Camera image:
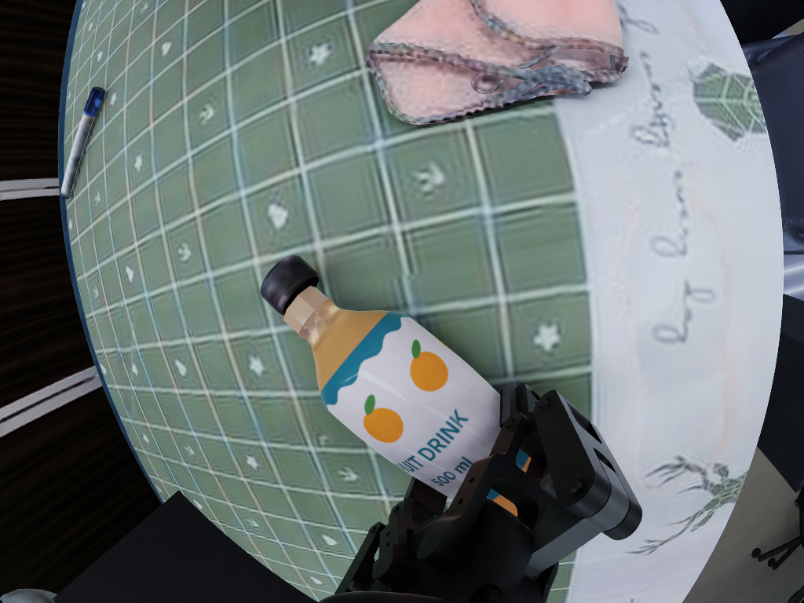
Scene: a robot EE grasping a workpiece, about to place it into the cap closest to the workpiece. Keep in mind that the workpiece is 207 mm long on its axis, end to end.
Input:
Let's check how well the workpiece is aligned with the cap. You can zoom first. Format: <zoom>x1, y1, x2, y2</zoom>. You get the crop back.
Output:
<zoom>260, 240, 460, 440</zoom>
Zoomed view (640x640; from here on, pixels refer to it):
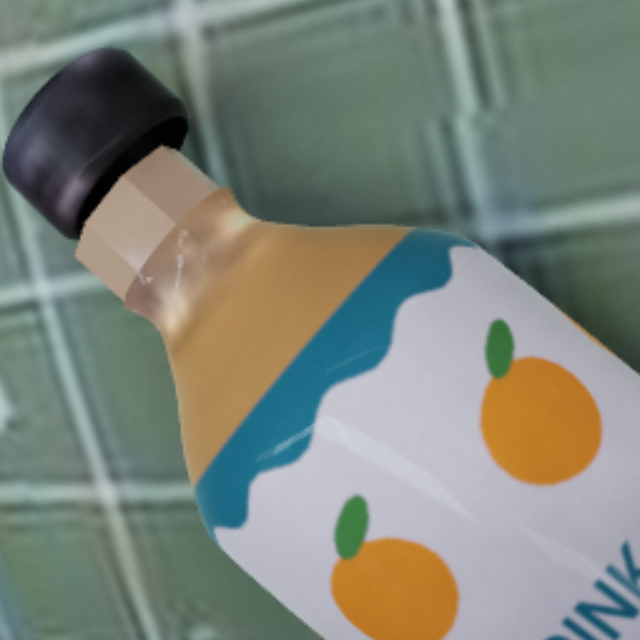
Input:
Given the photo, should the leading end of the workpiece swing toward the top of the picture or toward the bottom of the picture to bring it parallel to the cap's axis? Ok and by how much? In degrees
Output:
1° up
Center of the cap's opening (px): (132, 176)
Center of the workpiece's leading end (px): (126, 202)
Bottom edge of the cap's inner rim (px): (79, 236)
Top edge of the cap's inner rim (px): (186, 118)
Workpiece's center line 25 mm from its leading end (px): (238, 302)
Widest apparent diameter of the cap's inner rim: 158 px
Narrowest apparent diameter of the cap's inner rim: 46 px
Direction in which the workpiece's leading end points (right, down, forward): [-0.77, -0.64, 0.05]
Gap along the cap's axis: 0.21 cm
